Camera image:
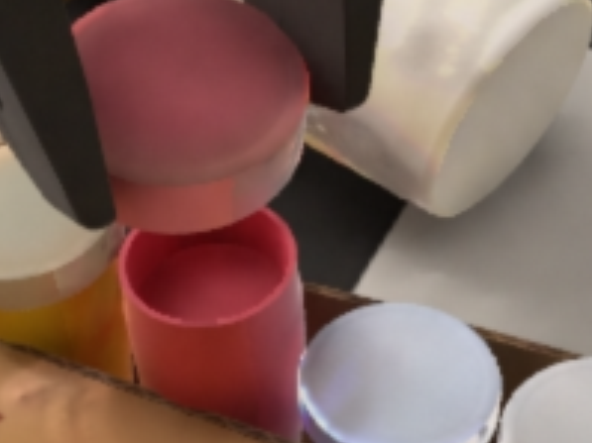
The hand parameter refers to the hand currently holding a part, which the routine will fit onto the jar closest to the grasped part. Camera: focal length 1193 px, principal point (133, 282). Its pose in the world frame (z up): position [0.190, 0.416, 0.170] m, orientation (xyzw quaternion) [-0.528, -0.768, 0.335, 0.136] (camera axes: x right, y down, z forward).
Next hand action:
Tilt the part's rear end 6° left and 10° to the far side, pivoting on its lower end. Shift the part 2 mm right and 5 mm to the far side. Then guide it straight on.

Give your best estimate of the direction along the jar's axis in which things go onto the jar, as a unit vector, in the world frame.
[0.00, 0.00, -1.00]

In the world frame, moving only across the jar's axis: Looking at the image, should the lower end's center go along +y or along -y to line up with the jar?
-y

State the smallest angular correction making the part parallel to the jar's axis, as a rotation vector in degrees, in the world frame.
[10, -6, 0]

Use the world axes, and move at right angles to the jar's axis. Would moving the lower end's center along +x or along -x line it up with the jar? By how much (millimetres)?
-x, 5 mm
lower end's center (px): (174, 131)
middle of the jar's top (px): (206, 257)
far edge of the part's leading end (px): (163, 38)
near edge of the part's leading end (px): (187, 235)
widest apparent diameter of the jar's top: 179 px
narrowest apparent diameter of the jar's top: 131 px
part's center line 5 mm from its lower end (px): (174, 103)
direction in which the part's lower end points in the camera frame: [0.03, 0.54, 0.84]

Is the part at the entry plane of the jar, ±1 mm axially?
no
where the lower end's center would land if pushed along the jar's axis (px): (199, 286)
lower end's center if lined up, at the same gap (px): (183, 101)
